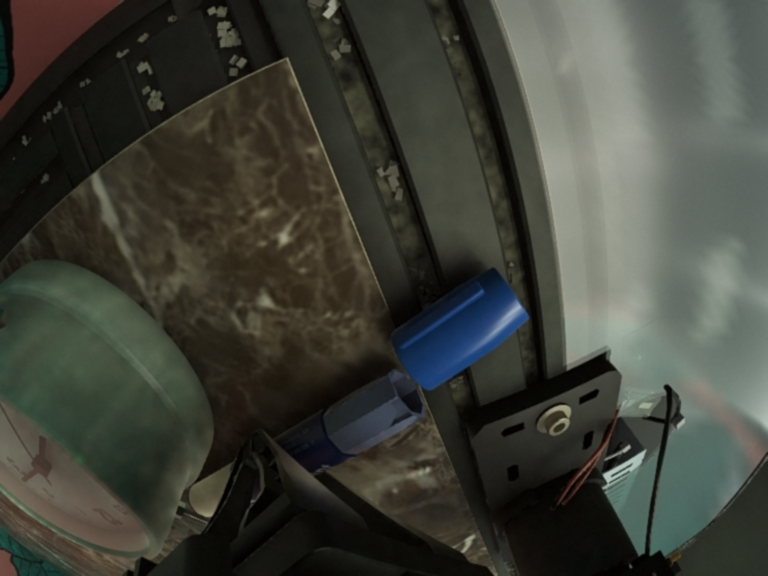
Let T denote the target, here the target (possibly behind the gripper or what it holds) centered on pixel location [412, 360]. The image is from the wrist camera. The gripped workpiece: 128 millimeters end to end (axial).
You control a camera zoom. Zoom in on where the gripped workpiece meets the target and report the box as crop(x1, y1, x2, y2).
crop(230, 290, 470, 530)
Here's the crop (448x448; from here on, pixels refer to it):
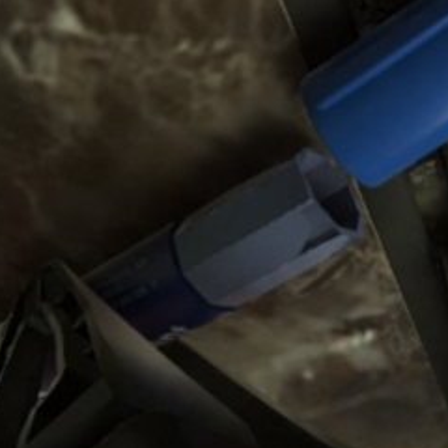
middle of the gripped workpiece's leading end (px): (331, 190)
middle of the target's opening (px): (340, 132)
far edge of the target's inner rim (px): (354, 125)
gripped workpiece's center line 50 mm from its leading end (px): (128, 306)
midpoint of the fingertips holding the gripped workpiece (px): (90, 310)
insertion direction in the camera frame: [0.78, -0.58, -0.23]
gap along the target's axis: 7.2 mm
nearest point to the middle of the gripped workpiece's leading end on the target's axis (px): (304, 155)
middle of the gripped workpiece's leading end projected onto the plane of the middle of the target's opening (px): (367, 168)

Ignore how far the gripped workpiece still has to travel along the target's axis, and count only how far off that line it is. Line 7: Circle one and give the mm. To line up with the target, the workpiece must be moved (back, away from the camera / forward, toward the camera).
Forward, toward the camera, 2.1 mm

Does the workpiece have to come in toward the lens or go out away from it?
in

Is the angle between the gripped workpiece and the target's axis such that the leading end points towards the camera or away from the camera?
towards

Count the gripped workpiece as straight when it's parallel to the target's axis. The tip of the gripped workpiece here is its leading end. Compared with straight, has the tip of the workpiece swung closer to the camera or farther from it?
closer
